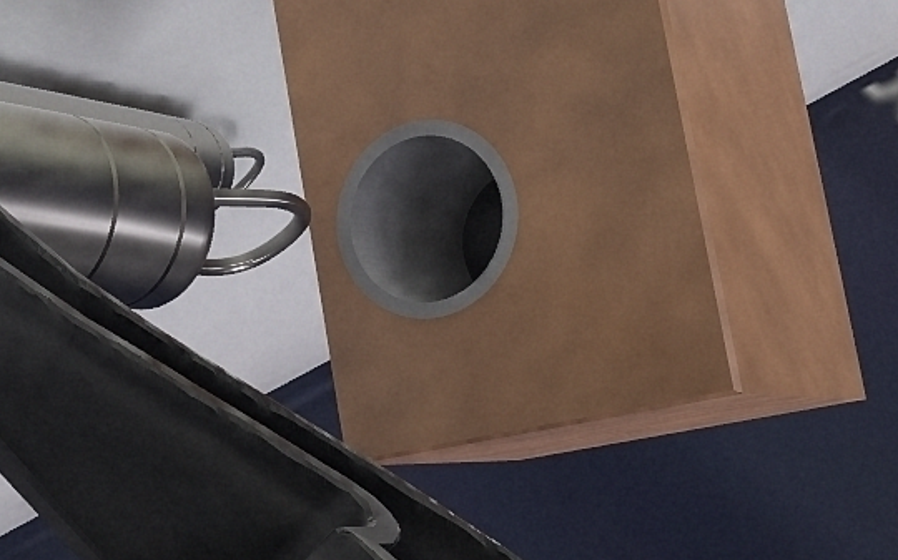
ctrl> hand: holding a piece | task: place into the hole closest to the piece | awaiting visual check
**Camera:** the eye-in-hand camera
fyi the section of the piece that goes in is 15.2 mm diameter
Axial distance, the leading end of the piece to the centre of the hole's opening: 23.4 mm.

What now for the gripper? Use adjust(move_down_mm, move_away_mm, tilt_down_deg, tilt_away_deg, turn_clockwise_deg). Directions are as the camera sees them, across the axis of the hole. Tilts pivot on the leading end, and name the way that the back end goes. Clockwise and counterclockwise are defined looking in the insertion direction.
adjust(-4.3, -1.5, 0, -13, 0)
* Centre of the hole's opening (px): [424, 218]
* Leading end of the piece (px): [288, 241]
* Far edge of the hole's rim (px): [351, 206]
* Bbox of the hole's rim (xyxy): [350, 135, 502, 302]
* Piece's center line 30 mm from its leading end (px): [38, 203]
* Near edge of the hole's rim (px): [501, 231]
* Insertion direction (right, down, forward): [0.55, 0.06, 0.83]
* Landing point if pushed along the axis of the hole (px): [404, 258]
